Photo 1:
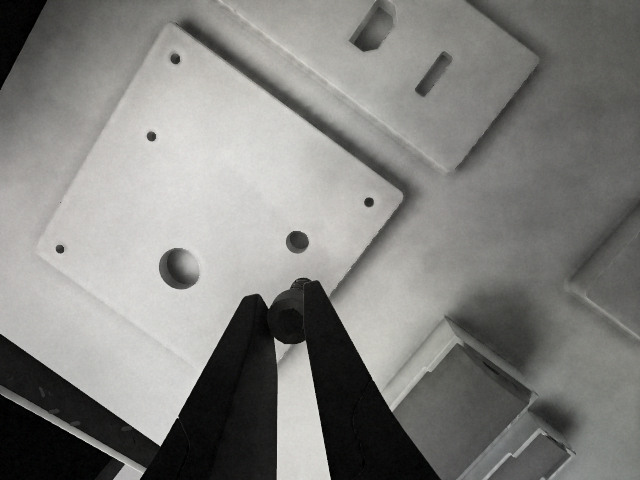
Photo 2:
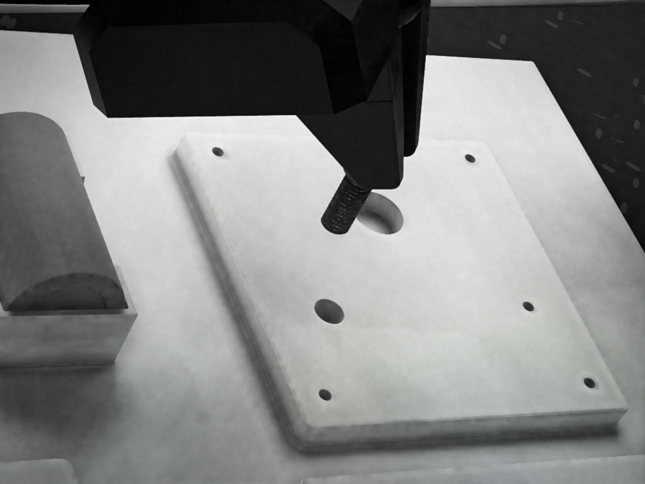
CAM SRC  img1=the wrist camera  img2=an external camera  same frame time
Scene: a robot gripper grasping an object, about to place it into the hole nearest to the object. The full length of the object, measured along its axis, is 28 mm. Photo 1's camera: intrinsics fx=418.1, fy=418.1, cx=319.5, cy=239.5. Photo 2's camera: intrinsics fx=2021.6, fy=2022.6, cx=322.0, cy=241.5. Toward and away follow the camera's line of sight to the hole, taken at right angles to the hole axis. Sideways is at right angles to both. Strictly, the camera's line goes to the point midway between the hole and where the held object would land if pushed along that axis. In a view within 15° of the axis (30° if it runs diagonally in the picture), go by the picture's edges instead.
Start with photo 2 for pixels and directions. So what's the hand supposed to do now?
Move the object 11 mm to the right and 4 mm away from the viewer. Then push it straight in.
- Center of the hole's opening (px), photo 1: [297, 242]
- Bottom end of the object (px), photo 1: [303, 289]
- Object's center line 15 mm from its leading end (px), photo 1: [297, 304]
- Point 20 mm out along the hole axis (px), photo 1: [289, 252]
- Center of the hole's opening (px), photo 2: [329, 311]
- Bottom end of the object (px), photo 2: [334, 224]
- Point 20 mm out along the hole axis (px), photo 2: [357, 264]
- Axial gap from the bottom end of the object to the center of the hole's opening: 31 mm
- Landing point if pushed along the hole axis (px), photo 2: [290, 300]
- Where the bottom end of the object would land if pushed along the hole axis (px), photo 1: [313, 267]
